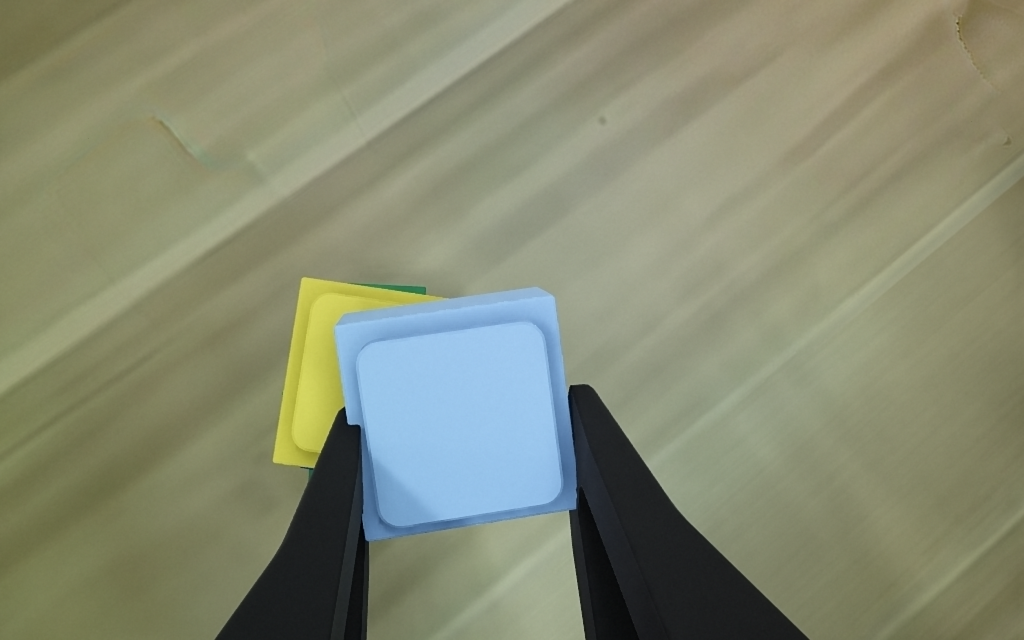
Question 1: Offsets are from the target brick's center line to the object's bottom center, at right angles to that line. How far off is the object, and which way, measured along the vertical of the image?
3.1 mm toward the bottom

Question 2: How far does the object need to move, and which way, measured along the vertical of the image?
3.1 mm toward the top

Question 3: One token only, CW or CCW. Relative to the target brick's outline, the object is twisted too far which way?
CCW

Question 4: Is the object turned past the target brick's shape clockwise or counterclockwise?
counterclockwise

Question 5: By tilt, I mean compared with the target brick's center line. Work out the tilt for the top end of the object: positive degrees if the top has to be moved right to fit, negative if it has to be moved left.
+2°

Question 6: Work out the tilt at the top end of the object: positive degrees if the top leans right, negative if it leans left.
-2°

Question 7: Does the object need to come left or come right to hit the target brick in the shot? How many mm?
Left, 11.7 mm

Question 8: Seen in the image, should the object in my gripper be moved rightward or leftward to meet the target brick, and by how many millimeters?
Leftward, 11.7 mm

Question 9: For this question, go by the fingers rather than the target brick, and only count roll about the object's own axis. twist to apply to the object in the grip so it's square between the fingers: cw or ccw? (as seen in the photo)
cw

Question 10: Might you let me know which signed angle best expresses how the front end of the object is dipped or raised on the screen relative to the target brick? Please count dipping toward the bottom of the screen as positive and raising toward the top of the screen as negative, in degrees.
-13°

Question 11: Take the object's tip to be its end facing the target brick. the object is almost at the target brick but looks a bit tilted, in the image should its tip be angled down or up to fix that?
its tip should be angled down.
